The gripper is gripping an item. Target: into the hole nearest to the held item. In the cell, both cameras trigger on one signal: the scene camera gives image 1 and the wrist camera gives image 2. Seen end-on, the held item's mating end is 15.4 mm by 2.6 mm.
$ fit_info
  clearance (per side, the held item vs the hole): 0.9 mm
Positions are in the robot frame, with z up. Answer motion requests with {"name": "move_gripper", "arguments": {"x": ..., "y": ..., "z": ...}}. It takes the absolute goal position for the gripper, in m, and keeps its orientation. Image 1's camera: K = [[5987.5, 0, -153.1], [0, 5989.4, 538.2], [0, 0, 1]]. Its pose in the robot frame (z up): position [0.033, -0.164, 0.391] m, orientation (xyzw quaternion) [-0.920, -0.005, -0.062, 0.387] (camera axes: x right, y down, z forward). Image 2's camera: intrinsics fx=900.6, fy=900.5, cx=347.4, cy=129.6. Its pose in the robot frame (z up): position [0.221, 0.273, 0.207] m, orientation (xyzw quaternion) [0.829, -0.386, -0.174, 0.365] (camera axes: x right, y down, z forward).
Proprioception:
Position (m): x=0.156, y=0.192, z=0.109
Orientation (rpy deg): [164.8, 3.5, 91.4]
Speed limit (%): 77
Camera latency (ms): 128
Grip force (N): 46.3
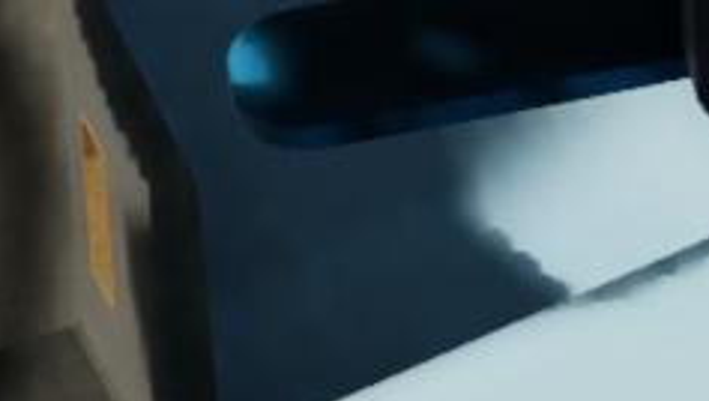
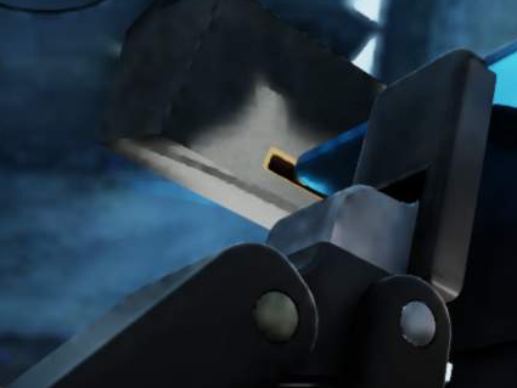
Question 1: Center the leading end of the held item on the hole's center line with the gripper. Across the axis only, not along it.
{"name": "move_gripper", "arguments": {"x": 0.158, "y": 0.188, "z": 0.106}}
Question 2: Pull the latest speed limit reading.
77%
